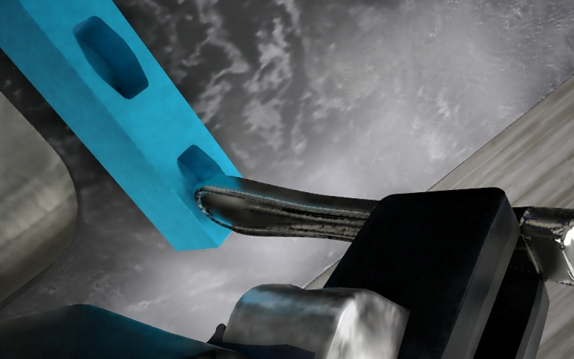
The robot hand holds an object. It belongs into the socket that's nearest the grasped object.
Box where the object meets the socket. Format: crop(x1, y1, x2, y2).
crop(150, 50, 430, 330)
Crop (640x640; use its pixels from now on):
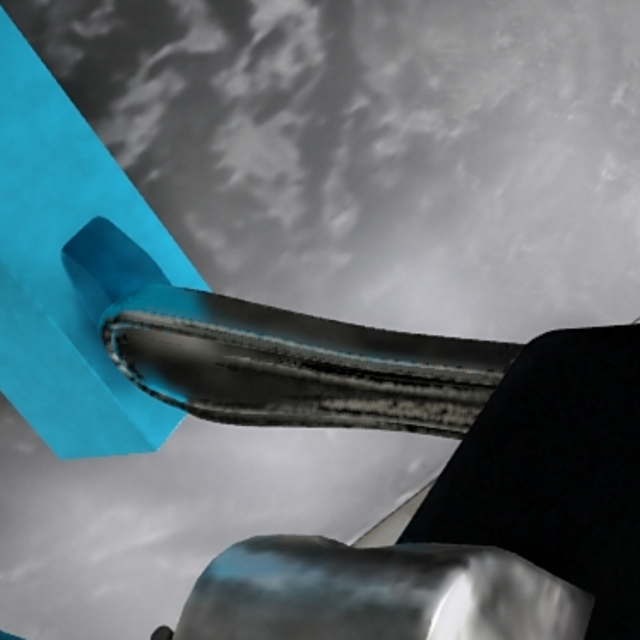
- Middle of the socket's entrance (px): (131, 299)
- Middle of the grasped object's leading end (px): (127, 347)
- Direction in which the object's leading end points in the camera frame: [-0.59, -0.02, 0.81]
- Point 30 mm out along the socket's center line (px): (258, 265)
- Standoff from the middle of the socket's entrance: 3 mm
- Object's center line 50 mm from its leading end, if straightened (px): (370, 295)

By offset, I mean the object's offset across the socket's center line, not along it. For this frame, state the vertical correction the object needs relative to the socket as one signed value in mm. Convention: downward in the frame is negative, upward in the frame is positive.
+7 mm

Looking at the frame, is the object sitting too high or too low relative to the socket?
Too low

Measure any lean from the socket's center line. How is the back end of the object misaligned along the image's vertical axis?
Tilted down

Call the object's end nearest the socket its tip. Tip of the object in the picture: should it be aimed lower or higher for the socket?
lower

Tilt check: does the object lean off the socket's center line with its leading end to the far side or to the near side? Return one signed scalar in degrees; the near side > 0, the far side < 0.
-10

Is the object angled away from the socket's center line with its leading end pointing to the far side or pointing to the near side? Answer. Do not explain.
Far side

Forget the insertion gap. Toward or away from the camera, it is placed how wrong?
Too much toward the camera

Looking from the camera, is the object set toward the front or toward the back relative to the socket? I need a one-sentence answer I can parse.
It is set toward the front.
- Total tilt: 12°
